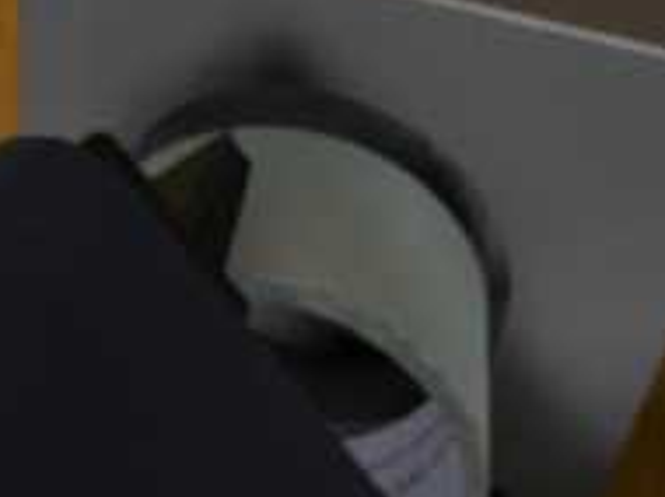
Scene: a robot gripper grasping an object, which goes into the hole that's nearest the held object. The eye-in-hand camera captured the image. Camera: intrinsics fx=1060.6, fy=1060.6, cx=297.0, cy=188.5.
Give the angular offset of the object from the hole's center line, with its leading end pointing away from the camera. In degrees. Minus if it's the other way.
4.8
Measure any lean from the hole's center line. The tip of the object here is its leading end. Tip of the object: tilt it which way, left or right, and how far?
5.6° to the right
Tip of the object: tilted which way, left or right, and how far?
5.6° to the left
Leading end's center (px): (281, 306)
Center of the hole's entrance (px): (300, 270)
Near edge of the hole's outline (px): (373, 107)
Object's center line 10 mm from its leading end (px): (273, 336)
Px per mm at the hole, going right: 4.6
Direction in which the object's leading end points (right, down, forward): [0.15, -0.50, 0.85]
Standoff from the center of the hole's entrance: 12 mm
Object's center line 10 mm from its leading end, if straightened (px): (267, 337)
